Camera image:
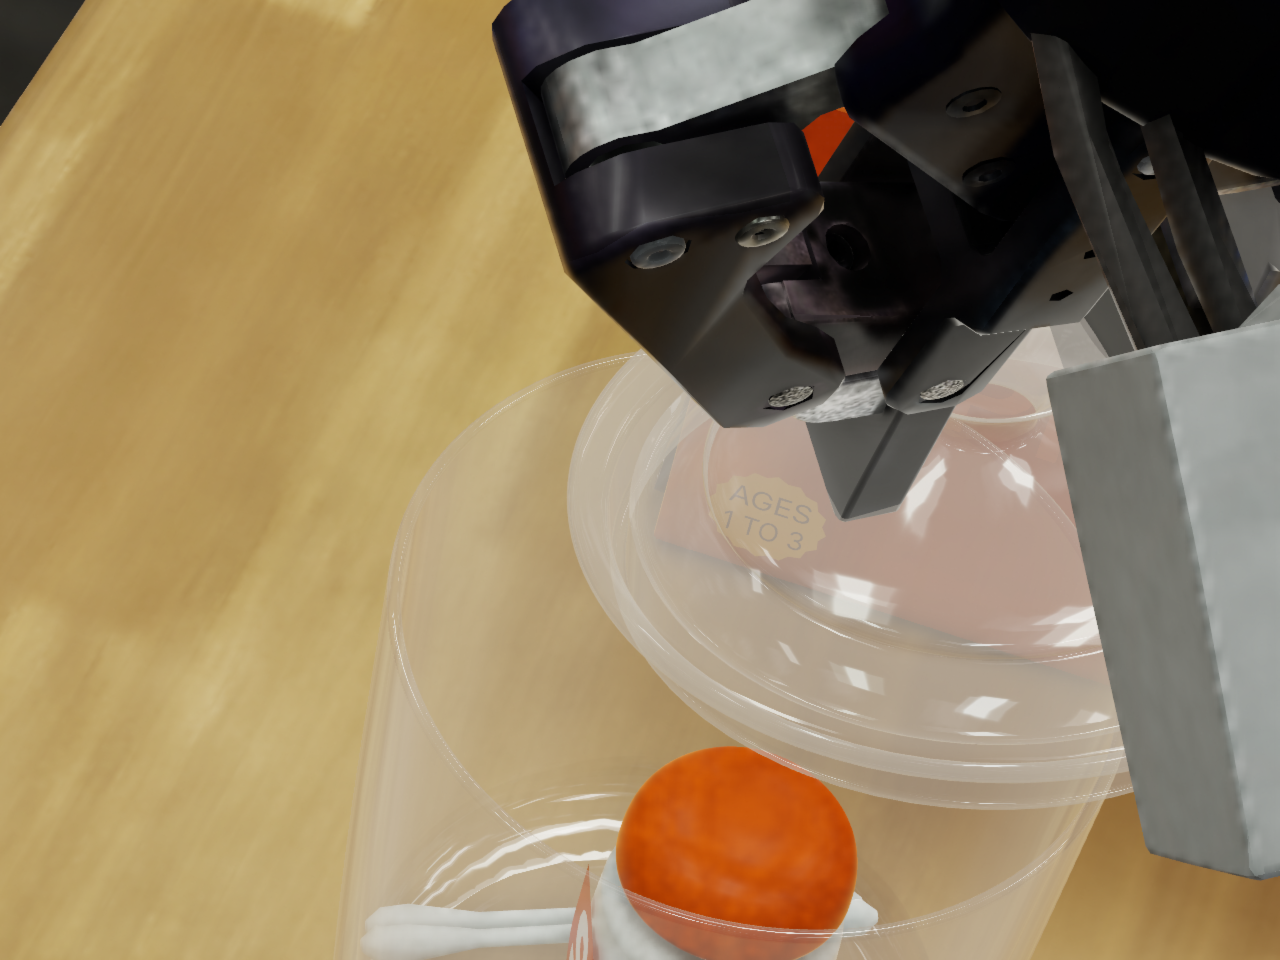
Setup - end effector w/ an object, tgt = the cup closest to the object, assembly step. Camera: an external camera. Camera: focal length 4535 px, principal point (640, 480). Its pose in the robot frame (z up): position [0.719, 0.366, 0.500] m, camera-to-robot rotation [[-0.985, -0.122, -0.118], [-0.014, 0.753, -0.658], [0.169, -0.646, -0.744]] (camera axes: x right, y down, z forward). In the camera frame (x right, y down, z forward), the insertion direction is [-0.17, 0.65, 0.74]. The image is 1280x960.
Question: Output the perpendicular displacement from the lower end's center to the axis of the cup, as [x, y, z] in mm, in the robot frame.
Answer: [21.5, 0.6, 0.0]

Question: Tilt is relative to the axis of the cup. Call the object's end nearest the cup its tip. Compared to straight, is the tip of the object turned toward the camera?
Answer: Yes

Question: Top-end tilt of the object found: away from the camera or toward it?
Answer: The top end is tilted 7.3° away from the camera.

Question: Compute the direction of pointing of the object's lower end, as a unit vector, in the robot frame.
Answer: [-0.15, 0.17, -0.97]

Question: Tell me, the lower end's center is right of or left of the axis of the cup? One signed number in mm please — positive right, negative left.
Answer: 20.6

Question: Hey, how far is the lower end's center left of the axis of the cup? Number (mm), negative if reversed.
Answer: -20.6

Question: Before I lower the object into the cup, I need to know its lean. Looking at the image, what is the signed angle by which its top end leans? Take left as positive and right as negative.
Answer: 10.9°

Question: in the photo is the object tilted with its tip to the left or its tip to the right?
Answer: right

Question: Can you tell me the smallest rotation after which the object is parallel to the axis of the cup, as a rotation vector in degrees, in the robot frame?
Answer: [-10, -9, 0]

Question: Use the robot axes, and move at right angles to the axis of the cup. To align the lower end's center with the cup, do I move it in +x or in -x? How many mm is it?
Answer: +x, 21.5 mm

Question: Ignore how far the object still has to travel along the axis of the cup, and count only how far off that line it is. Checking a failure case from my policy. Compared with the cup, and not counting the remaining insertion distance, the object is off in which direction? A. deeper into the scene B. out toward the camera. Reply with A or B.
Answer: A

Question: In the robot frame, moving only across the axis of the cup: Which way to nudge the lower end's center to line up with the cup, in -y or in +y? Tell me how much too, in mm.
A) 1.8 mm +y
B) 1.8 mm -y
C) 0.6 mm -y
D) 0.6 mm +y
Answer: D

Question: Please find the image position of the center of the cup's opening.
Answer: (763, 627)

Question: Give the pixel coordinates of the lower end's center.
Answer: (969, 567)

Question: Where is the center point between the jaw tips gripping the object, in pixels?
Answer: (975, 414)

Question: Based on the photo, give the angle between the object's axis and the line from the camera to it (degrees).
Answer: 50.0°

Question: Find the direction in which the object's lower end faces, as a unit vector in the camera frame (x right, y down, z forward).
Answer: [-0.02, 0.78, 0.63]

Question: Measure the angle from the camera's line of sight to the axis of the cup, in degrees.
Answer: 40.6°

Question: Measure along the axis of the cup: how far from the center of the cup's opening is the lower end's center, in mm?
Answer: 14.5 mm

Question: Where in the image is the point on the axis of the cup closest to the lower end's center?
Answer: (787, 548)

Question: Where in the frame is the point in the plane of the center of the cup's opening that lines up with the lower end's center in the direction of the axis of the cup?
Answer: (941, 644)

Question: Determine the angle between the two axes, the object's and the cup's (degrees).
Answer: 13.1°
